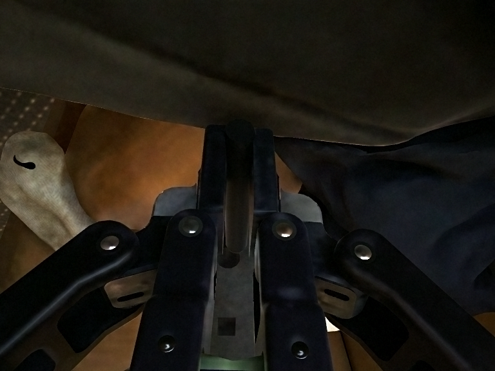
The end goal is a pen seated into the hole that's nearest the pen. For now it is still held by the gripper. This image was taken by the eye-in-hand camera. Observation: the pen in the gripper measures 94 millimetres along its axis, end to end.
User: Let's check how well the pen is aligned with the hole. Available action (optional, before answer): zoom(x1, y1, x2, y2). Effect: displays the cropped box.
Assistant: zoom(170, 180, 280, 290)
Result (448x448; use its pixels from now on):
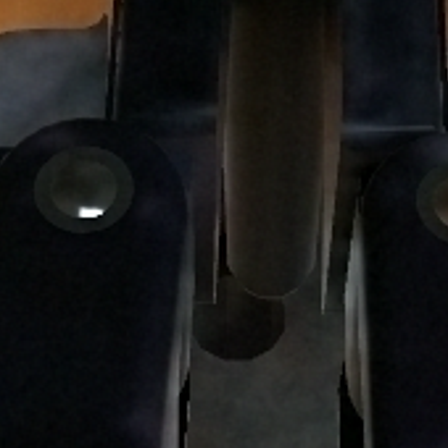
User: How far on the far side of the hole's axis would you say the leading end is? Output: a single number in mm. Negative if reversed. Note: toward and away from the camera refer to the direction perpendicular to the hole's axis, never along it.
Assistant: 3
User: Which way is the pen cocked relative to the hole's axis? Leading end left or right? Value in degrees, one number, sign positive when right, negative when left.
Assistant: 0
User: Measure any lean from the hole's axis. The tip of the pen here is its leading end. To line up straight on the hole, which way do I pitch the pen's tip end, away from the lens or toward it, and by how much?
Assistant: Toward the lens, 7°
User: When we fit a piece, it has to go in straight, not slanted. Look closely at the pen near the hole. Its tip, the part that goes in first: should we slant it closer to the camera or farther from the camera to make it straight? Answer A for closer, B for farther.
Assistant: A
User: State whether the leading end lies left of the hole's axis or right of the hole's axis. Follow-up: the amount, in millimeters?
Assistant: 4 mm right
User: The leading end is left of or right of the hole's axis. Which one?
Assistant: right
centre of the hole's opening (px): (237, 317)
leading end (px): (270, 266)
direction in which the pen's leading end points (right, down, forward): [-0.04, 0.51, 0.86]
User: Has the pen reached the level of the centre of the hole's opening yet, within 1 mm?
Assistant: no
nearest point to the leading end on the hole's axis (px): (237, 283)
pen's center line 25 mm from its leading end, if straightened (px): (275, 158)
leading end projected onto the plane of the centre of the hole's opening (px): (269, 300)
